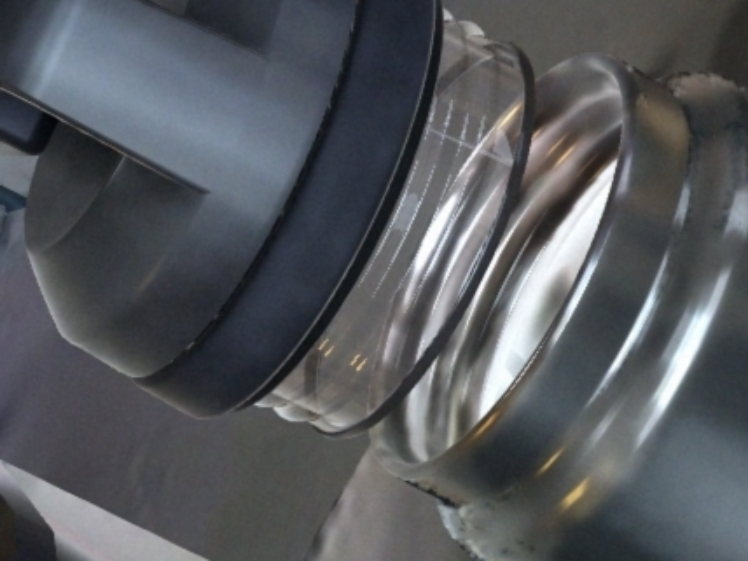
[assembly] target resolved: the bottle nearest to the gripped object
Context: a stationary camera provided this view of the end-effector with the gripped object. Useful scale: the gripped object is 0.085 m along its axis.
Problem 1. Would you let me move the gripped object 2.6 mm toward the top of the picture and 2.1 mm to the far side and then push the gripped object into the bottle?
Yes. It's already straight, so go ahead.
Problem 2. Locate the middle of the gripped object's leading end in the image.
[425, 243]
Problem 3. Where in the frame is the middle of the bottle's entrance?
[495, 261]
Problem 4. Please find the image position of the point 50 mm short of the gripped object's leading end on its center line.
[143, 103]
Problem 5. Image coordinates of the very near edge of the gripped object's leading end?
[487, 276]
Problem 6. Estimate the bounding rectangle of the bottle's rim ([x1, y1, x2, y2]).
[374, 63, 623, 463]
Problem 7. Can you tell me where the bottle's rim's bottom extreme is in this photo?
[391, 459]
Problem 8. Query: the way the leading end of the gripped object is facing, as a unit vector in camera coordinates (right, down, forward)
[0.84, 0.42, 0.34]
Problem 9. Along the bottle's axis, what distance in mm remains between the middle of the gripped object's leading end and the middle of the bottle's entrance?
12.5 mm
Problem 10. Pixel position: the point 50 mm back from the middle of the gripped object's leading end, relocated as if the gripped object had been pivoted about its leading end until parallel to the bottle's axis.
[148, 97]
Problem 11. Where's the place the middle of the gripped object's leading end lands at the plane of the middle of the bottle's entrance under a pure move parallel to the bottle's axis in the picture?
[491, 278]
